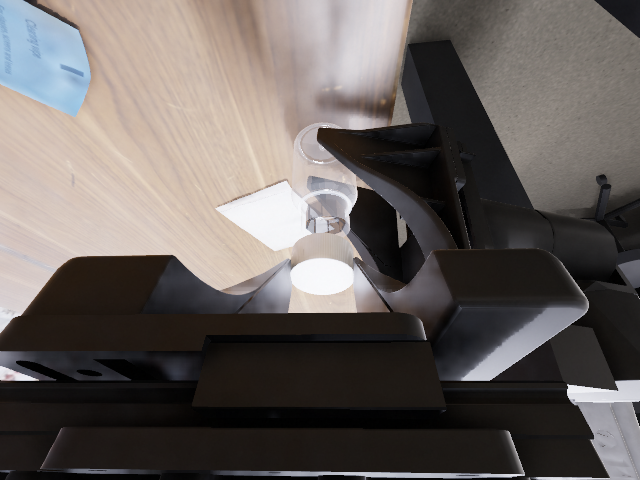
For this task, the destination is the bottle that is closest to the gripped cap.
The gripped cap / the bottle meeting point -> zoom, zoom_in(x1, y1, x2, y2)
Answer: zoom_in(280, 180, 410, 310)
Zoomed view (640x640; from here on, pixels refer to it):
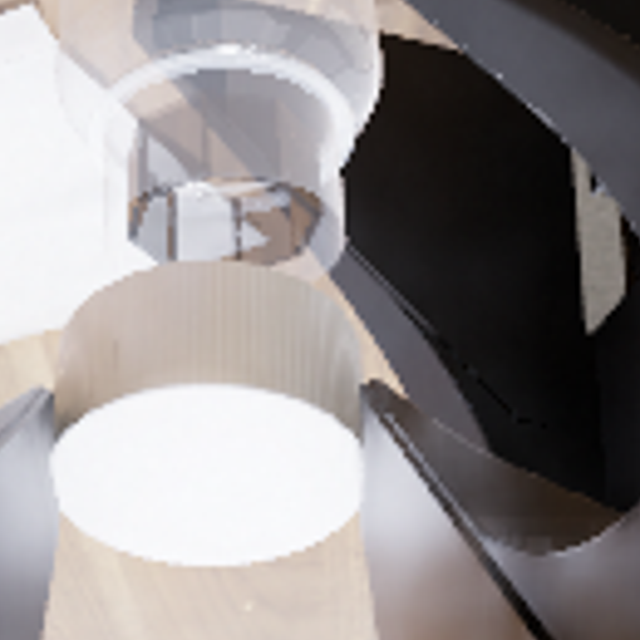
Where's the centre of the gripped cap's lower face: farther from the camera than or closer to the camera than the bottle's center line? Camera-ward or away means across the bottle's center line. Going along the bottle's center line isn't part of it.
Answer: closer
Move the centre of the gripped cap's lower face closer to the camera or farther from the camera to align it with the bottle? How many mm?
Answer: farther, 2.9 mm
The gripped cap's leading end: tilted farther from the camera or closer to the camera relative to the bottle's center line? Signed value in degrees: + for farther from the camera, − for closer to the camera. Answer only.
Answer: +11
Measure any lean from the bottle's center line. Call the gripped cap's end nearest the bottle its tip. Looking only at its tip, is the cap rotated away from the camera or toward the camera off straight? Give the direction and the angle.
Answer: Away from the camera, 11°
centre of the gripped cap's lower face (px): [208, 361]
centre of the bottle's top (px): [222, 228]
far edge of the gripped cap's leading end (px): [210, 448]
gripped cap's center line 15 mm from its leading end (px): [208, 463]
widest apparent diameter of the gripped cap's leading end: 303 px
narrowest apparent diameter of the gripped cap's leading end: 190 px
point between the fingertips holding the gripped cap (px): [199, 410]
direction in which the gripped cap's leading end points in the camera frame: [0.01, -0.75, 0.66]
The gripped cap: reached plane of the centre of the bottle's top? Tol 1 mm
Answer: no
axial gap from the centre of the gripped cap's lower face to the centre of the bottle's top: 21.2 mm
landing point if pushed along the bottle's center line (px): [206, 216]
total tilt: 11°
